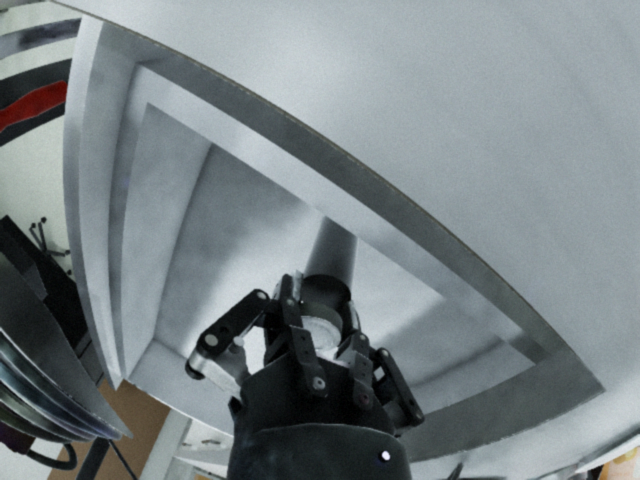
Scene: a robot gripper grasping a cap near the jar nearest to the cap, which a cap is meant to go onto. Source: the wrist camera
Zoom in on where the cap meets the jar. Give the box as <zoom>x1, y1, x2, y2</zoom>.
<zoom>260, 250, 380, 370</zoom>
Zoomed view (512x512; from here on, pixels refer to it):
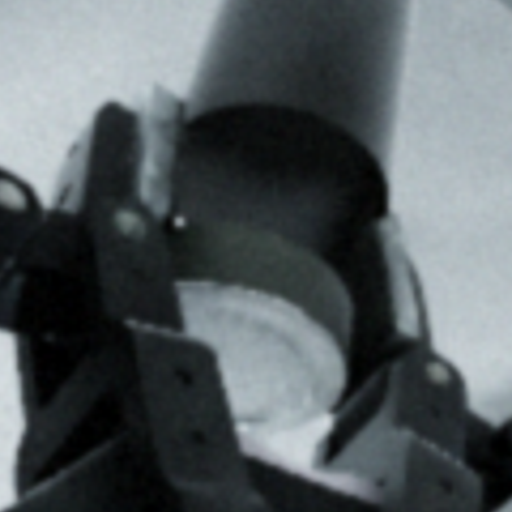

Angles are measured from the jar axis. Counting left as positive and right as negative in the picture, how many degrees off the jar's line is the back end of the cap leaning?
-4°

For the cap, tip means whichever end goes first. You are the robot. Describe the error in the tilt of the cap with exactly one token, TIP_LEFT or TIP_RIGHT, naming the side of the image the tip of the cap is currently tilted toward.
TIP_LEFT

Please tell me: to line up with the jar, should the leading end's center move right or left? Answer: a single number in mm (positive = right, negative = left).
3.0

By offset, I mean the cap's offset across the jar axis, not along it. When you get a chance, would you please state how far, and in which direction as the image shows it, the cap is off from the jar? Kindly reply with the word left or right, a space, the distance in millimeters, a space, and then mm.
left 3.0 mm

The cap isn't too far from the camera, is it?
Yes, it is.

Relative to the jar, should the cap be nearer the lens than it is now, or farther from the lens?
Nearer
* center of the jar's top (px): (273, 190)
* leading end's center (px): (226, 305)
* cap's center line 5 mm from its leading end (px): (221, 329)
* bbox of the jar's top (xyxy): [159, 104, 388, 266]
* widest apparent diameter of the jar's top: 233 px
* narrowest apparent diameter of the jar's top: 157 px
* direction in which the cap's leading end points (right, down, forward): [0.12, -0.58, 0.80]
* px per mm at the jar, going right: 5.8
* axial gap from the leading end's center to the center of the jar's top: 23.4 mm
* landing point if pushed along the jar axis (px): (252, 201)
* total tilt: 4°
